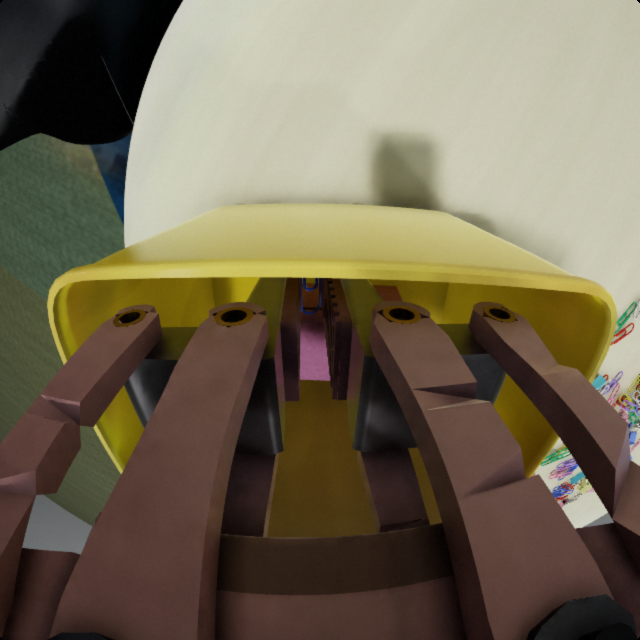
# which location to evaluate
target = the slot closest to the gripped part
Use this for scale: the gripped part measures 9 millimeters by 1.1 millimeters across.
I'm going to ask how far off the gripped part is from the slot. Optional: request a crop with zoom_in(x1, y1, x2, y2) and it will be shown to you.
zoom_in(260, 260, 360, 360)
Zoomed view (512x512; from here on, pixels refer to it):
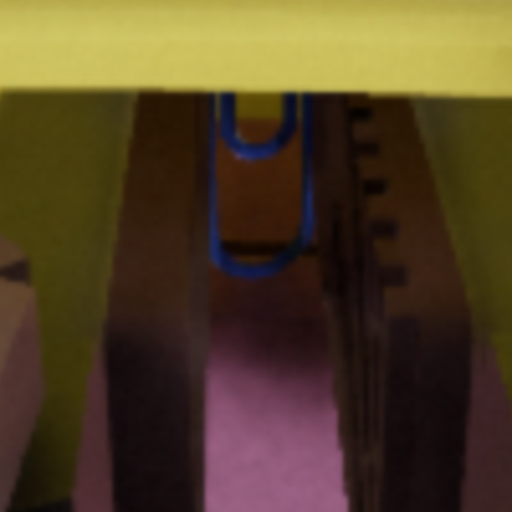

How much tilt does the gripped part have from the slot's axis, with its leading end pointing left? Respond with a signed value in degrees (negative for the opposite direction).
0

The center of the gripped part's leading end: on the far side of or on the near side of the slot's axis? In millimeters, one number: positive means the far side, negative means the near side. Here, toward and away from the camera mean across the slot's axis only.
-7

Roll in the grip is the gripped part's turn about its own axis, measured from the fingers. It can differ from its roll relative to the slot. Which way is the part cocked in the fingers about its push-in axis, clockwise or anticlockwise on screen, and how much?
anticlockwise, 21°

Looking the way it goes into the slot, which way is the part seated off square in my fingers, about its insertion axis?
Counterclockwise

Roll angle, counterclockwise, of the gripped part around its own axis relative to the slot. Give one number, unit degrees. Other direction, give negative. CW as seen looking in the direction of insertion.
26

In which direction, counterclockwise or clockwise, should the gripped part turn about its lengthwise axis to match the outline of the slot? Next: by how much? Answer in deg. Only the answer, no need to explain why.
26° clockwise

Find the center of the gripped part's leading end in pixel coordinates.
(260, 277)

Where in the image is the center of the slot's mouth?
(265, 249)

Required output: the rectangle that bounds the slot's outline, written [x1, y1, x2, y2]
[197, 240, 332, 258]

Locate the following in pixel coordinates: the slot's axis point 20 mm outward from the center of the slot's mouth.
(263, 5)

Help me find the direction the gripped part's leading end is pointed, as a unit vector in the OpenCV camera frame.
[-0.01, 0.88, 0.47]

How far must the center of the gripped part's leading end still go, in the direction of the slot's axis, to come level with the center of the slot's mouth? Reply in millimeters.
1 mm
